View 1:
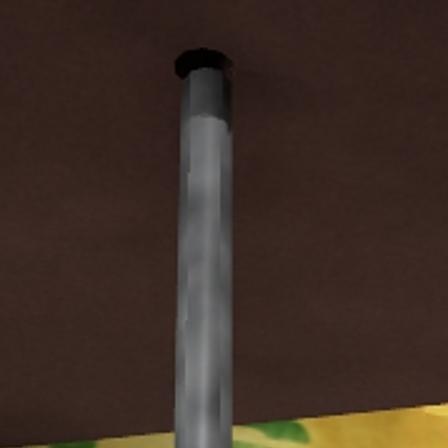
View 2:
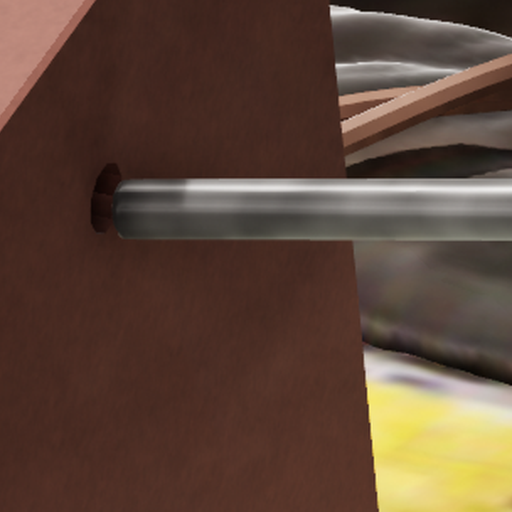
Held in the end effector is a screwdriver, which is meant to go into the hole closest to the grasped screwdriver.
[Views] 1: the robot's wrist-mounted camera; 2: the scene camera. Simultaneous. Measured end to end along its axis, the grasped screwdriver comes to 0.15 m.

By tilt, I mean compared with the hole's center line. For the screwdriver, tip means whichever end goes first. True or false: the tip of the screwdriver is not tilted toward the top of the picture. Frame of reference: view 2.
True
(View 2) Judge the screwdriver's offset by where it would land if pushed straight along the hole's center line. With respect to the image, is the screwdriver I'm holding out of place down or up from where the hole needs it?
down
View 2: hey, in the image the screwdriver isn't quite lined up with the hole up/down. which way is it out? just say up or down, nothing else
down
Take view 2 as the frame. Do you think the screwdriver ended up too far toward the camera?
No
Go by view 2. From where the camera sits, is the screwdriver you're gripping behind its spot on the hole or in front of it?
Behind
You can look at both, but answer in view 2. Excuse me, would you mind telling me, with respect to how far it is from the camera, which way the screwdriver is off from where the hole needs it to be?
Too far from the camera
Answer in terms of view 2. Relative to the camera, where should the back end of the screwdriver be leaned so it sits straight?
Away from the camera
